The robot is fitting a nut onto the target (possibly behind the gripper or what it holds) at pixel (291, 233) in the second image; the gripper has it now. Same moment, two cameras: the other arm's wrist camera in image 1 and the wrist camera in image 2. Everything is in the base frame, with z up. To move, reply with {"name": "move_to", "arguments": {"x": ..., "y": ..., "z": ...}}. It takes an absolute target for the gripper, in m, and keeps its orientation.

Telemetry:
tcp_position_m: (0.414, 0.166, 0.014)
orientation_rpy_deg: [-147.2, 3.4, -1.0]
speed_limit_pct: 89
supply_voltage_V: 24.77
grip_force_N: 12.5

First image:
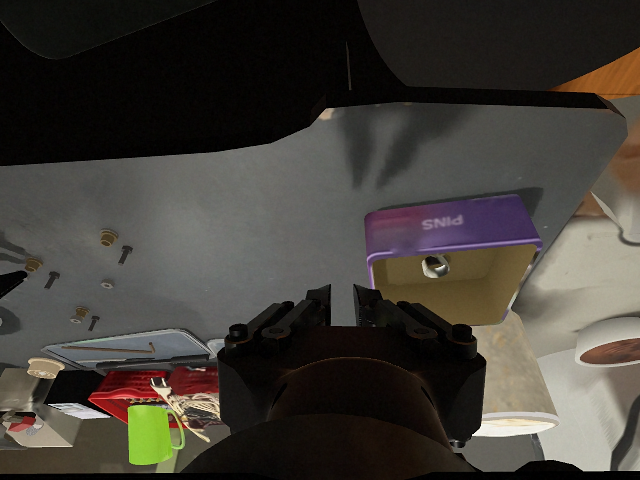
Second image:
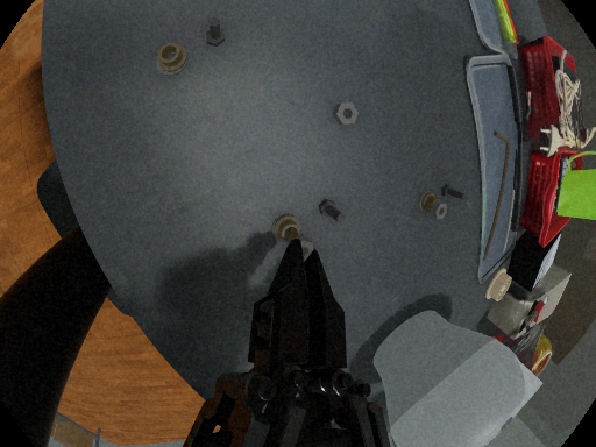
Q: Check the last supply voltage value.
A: 24.77 V
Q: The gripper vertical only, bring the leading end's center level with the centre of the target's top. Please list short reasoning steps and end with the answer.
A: Now at (0.414, 0.166, 0.014)
Move by (0.000, 0.000, -0.003)
x: 0.414 + 0.000 = 0.414
y: 0.166 + 0.000 = 0.166
z: 0.014 - 0.003 = 0.011
Answer: {"name": "move_to", "arguments": {"x": 0.414, "y": 0.166, "z": 0.011}}
